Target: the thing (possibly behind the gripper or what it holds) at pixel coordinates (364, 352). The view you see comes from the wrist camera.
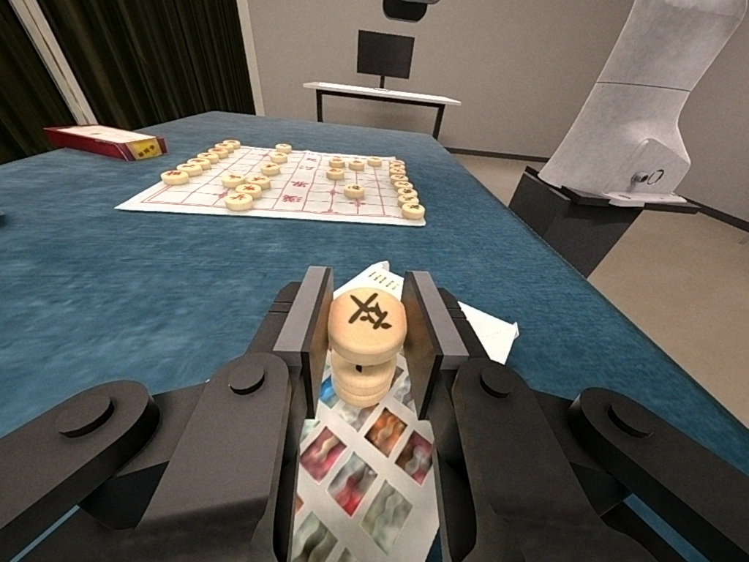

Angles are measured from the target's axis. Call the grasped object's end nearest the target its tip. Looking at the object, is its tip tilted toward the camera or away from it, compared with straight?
away
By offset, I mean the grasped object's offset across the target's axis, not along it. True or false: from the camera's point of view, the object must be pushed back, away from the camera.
True
